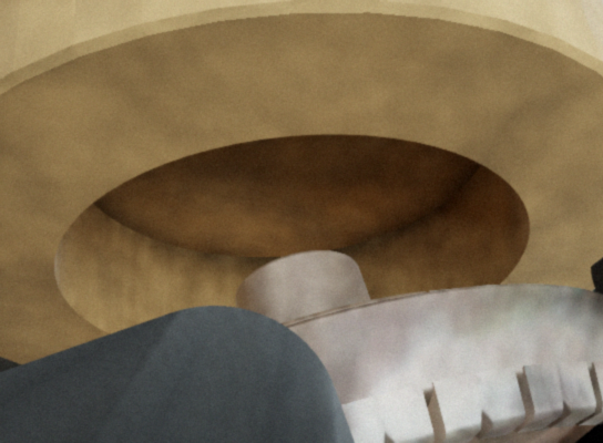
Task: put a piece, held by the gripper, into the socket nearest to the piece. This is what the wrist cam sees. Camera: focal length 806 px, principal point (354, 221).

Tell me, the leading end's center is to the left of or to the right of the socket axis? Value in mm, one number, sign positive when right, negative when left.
-0.6
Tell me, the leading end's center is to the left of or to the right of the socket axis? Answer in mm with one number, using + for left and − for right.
0.6
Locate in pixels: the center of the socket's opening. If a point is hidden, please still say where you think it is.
(300, 274)
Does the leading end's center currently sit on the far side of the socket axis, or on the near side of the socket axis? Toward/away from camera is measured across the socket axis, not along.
near side
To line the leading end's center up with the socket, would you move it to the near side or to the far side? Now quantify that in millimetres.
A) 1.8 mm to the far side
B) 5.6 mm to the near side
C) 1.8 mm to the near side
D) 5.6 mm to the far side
D
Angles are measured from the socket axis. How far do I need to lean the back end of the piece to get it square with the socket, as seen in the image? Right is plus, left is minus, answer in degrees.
-9°
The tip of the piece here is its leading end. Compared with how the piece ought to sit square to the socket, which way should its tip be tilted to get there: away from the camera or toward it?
Toward it
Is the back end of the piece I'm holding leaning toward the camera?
Yes.
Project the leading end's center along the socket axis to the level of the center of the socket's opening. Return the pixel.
(294, 258)
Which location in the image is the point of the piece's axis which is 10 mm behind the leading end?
(313, 342)
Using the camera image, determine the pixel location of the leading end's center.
(297, 283)
